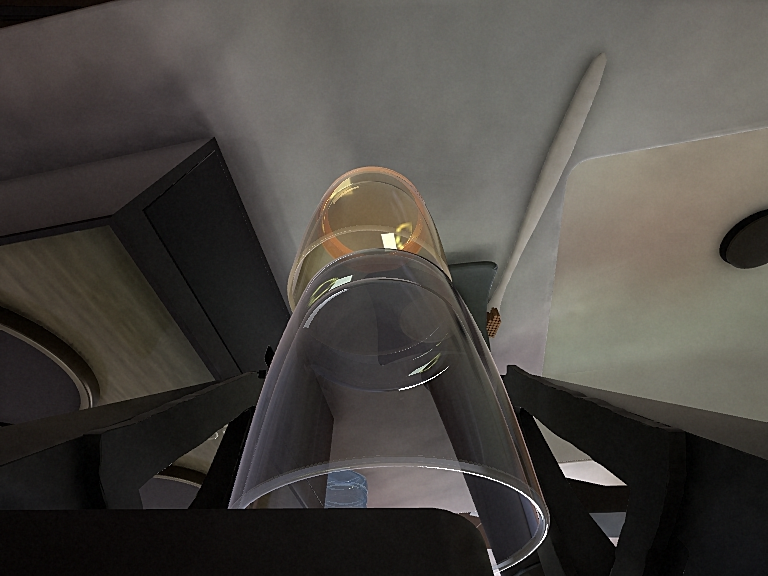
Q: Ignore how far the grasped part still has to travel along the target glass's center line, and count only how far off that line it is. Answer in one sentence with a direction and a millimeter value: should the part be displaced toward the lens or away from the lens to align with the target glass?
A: It should be displaced 4.6 mm away from the lens.

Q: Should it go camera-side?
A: No.

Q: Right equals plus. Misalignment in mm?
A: 4.2 mm

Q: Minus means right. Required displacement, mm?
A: 4.2 mm
